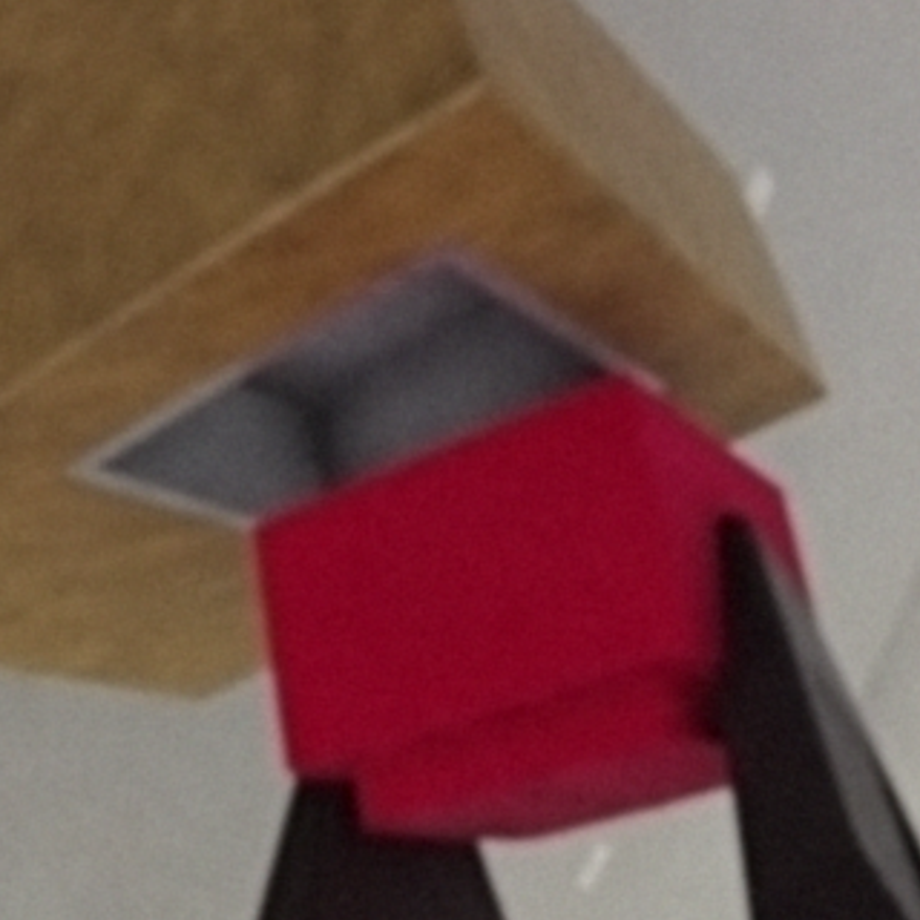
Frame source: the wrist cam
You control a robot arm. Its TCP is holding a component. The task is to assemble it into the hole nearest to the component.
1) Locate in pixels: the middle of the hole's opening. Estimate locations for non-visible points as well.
(380, 425)
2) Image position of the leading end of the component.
(533, 504)
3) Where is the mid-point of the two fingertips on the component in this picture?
(575, 623)
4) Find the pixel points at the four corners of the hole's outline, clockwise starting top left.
(94, 467), (441, 259), (639, 390), (338, 544)
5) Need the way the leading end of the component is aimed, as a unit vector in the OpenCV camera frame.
[-0.18, -0.92, 0.34]
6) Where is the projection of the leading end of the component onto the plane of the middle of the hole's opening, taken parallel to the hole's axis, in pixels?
(500, 400)
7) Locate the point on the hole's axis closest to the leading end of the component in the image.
(410, 532)
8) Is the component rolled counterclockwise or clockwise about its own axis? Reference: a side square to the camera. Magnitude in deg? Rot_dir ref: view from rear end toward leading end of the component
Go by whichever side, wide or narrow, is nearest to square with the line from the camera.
25° counterclockwise
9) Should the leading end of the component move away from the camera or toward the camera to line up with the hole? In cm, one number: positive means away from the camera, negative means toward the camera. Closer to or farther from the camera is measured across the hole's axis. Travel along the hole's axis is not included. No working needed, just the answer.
-0.19
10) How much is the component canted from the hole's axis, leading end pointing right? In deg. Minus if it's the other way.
6
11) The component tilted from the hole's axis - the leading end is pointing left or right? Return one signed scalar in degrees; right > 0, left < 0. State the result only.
6
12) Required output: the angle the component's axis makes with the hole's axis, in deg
6
